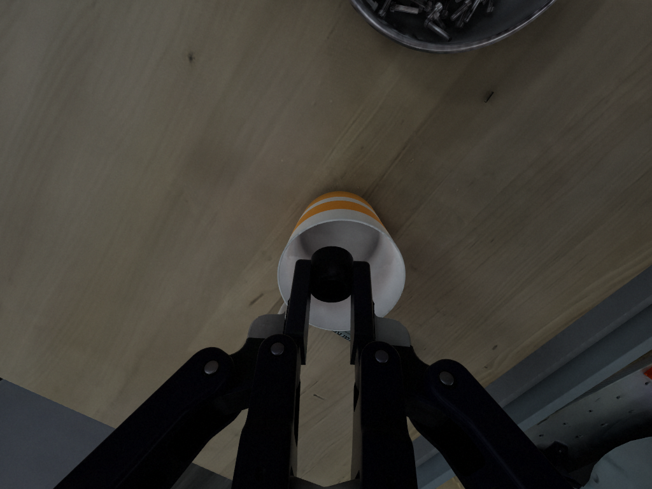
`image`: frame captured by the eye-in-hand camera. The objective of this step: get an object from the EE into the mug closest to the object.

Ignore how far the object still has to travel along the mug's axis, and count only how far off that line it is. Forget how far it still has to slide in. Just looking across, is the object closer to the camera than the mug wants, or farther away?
closer
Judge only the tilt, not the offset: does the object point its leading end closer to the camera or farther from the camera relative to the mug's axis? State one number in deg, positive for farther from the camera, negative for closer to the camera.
-20
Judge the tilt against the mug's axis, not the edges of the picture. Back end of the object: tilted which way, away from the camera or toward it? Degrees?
Away from the camera, 20°
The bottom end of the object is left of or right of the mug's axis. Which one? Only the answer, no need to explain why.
left
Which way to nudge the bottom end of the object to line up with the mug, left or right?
right
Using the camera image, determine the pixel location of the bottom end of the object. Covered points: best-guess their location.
(331, 261)
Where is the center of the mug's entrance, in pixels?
(340, 279)
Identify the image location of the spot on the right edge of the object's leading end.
(353, 261)
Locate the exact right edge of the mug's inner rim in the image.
(403, 278)
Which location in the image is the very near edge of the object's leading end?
(331, 245)
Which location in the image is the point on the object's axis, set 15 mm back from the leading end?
(331, 286)
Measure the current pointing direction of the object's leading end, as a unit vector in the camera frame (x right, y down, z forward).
[0.04, -0.67, 0.74]
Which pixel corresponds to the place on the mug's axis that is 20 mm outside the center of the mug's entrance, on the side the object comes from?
(341, 299)
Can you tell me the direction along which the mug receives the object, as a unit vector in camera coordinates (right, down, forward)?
[0.02, -0.38, 0.93]
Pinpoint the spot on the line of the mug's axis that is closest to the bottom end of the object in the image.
(341, 297)
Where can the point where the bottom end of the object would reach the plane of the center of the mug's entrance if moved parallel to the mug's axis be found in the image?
(332, 247)
